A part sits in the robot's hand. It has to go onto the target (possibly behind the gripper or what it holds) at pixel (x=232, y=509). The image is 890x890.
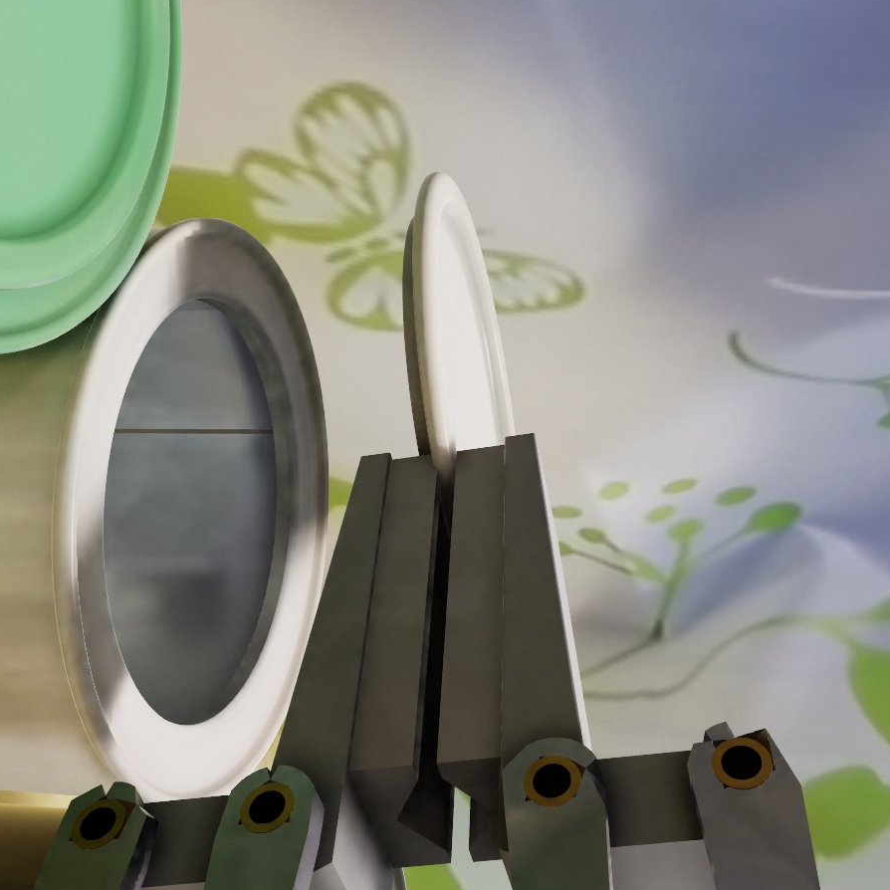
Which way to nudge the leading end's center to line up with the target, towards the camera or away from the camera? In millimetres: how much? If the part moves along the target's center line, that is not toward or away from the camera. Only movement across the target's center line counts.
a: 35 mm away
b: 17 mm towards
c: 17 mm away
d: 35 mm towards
b
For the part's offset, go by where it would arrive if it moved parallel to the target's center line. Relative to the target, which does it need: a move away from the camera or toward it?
toward
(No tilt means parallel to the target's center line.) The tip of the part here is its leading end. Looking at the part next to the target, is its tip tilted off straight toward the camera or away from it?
Its tip is tilted off toward the camera.
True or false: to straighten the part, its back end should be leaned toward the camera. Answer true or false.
true
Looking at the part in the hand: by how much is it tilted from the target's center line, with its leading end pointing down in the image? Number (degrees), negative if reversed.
8
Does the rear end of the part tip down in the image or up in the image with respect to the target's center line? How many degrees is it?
Up, 8°
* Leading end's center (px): (451, 409)
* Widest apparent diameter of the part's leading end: 394 px
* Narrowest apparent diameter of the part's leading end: 68 px
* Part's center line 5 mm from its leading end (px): (477, 405)
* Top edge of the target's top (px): (239, 222)
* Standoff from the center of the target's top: 36 mm
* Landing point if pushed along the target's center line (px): (272, 408)
